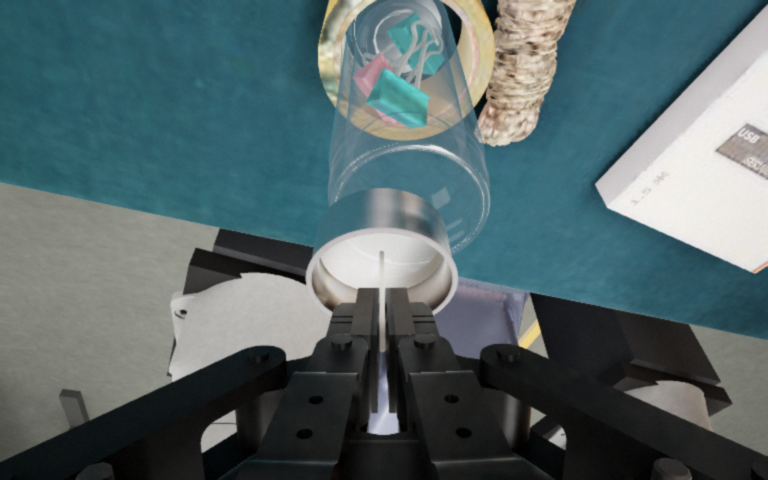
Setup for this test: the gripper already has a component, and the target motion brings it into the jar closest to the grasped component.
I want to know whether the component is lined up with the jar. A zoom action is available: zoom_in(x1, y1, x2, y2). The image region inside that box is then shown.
zoom_in(150, 10, 550, 410)
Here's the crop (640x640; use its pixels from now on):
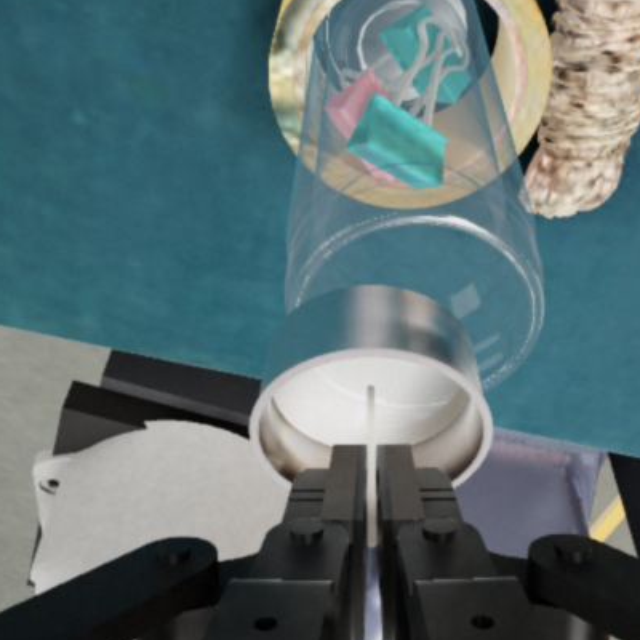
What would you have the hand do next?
Shift the component 11 mm right and 2 mm toward the camera. Then guide it straight in.
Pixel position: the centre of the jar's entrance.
x=415, y=323
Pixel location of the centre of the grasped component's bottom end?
x=370, y=366
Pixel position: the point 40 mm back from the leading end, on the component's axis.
x=371, y=512
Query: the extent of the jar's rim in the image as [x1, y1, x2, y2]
[301, 225, 529, 403]
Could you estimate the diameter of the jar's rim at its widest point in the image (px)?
229 px
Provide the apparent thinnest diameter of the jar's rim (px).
176 px
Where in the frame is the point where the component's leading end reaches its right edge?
x=474, y=363
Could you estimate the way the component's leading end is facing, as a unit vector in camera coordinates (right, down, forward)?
[-0.01, -0.70, 0.72]
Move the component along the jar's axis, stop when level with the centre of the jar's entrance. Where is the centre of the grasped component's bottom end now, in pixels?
x=370, y=330
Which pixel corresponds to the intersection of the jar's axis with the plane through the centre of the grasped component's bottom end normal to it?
x=417, y=358
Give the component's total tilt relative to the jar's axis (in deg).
1°
